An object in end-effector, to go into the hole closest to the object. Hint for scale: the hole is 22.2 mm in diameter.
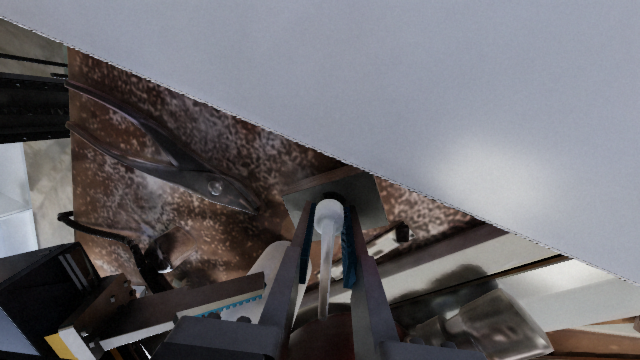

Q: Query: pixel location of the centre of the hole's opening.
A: (331, 206)

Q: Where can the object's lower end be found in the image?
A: (329, 211)

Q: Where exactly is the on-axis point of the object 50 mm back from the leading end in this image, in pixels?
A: (325, 271)

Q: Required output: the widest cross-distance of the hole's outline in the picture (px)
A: 32 px

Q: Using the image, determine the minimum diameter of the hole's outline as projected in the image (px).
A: 29 px

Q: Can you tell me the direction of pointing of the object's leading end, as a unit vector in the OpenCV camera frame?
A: [0.08, -0.37, 0.93]

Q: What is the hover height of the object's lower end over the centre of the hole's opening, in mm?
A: 6.8 mm

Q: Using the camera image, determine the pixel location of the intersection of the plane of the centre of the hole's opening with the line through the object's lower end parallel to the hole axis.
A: (331, 207)

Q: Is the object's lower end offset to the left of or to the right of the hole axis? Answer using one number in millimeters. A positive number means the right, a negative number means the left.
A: -0.3

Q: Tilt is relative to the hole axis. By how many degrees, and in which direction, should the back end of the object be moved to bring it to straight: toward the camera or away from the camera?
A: 2°, toward the camera

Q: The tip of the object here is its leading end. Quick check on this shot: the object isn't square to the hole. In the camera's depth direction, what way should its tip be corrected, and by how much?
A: Away from the camera, 2°
